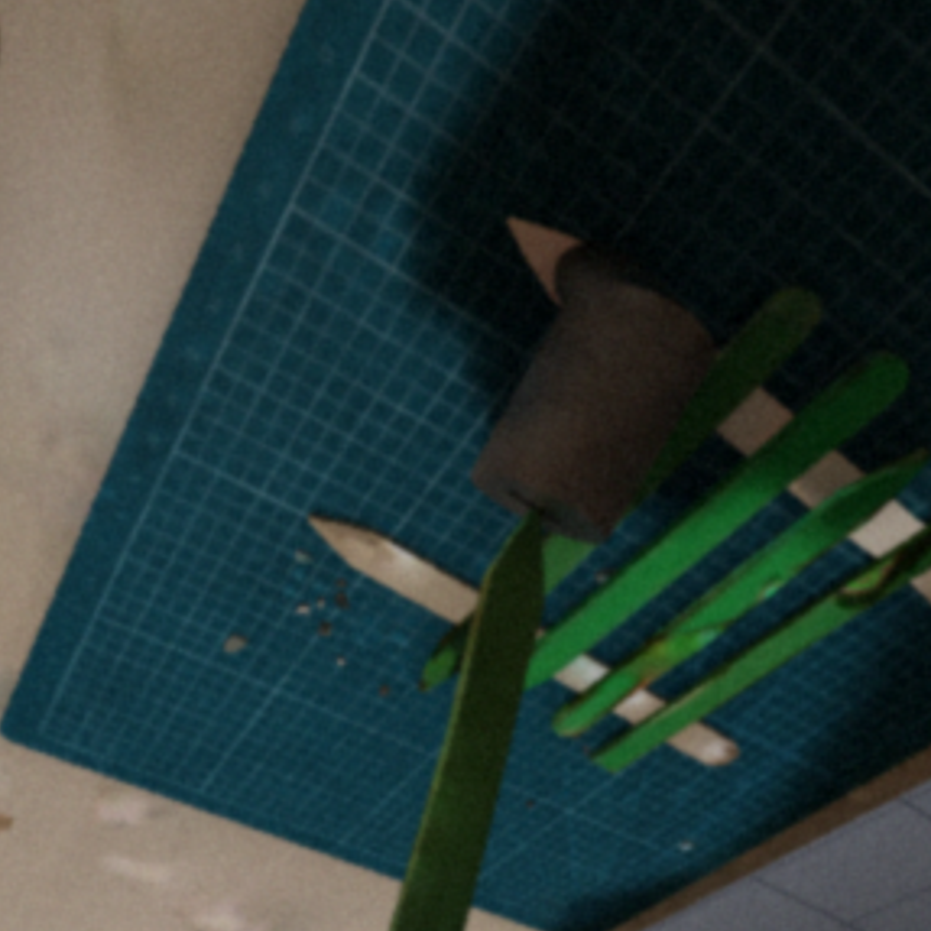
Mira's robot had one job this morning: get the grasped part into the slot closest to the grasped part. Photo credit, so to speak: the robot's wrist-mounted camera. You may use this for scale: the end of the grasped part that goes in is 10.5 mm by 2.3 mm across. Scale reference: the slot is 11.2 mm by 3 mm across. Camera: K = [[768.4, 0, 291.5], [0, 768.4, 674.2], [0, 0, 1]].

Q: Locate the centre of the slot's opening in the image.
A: (536, 508)
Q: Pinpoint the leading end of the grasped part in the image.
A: (533, 512)
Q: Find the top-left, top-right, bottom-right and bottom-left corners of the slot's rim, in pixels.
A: (505, 490), (514, 491), (567, 526), (556, 524)
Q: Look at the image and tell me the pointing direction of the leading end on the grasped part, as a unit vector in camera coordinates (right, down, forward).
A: [0.32, -0.89, 0.32]
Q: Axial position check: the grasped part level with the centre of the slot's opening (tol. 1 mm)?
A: yes
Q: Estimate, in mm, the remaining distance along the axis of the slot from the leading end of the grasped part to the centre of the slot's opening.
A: 0.8 mm
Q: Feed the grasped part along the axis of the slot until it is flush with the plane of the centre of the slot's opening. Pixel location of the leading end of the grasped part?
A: (536, 507)
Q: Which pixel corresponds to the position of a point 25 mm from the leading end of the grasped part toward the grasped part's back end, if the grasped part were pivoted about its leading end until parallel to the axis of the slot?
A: (455, 648)
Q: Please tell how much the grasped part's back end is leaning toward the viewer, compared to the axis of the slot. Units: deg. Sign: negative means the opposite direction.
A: 24
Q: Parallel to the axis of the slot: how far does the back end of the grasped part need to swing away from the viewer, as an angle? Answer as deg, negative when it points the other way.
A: 24
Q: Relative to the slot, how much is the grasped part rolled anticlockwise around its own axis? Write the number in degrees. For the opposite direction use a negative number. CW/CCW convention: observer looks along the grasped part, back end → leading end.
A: 2
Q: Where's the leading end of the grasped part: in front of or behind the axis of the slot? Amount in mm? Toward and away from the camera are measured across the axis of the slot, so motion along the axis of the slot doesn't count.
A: Can't tell exactly from this view: probably between 6.0 mm in front and 5.0 mm behind. A closer look or another angle would help.
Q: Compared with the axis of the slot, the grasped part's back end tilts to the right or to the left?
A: right
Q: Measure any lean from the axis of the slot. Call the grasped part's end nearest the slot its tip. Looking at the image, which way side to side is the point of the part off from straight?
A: Left
